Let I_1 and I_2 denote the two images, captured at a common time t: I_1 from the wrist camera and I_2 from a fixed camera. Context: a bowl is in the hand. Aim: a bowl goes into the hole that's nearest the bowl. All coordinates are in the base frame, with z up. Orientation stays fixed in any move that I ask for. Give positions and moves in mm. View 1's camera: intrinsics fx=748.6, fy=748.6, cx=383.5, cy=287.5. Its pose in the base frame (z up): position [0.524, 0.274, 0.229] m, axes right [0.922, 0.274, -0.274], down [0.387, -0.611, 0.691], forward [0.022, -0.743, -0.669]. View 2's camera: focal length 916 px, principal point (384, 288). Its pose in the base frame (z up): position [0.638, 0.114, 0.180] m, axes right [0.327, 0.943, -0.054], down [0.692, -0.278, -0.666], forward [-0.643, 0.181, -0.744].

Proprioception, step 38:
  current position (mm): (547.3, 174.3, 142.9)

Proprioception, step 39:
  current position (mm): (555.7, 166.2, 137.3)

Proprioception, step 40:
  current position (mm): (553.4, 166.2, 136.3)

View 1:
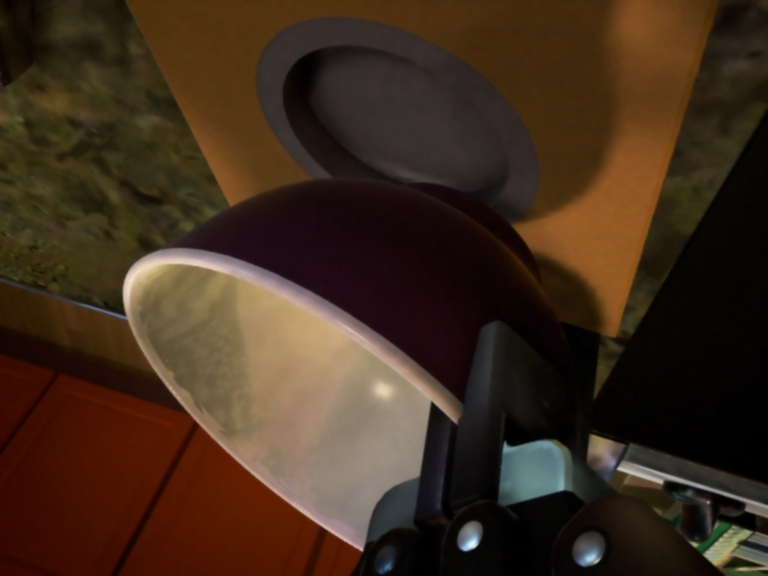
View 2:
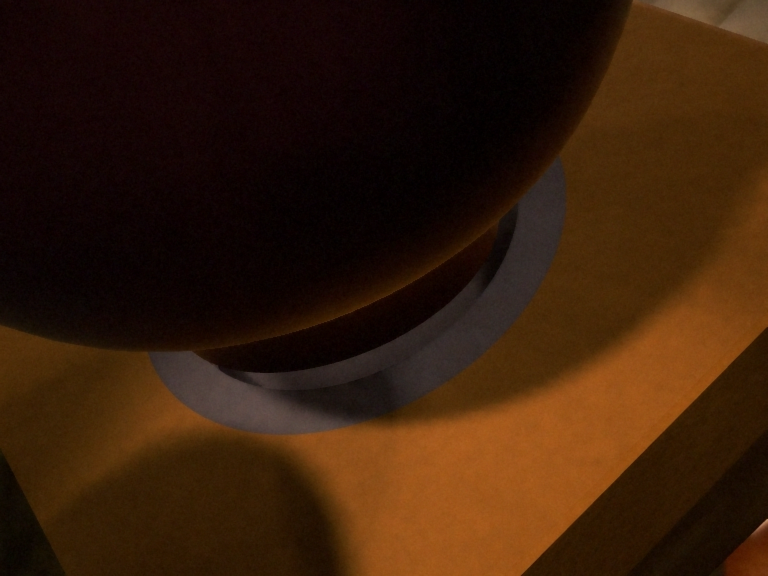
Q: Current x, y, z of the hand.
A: (553.4, 166.2, 136.3)

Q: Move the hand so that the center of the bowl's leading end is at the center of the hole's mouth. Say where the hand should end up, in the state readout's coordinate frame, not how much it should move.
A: (525.2, 174.2, 110.8)

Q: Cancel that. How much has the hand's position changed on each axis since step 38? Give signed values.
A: (6.1, -8.1, -6.6)
